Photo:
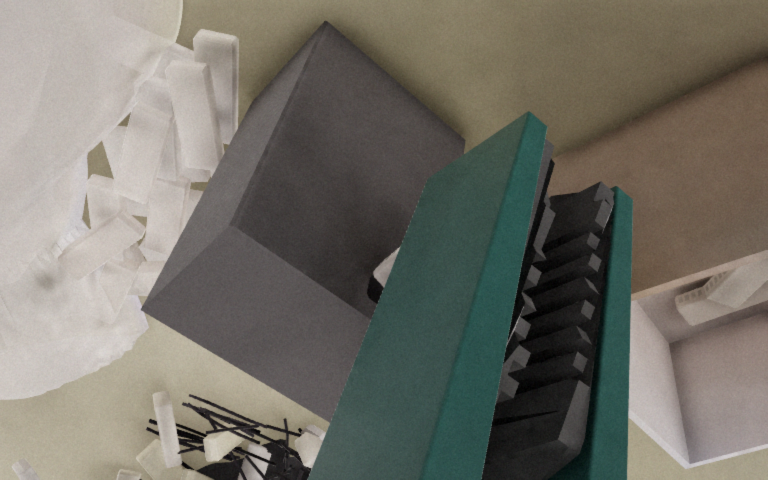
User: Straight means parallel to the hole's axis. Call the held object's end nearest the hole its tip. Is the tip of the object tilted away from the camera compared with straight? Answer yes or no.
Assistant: no

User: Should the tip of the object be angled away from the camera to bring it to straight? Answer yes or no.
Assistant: yes

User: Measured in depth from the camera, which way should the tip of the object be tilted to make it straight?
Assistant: Away from the camera

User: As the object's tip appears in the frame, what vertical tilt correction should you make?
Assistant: Tip tilted up

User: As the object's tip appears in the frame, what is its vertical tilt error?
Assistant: Tip tilted down

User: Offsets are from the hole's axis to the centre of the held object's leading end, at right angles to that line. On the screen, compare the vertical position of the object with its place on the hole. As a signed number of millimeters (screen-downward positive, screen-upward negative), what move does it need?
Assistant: +2 mm

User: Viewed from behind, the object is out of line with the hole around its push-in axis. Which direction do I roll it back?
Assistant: Counterclockwise
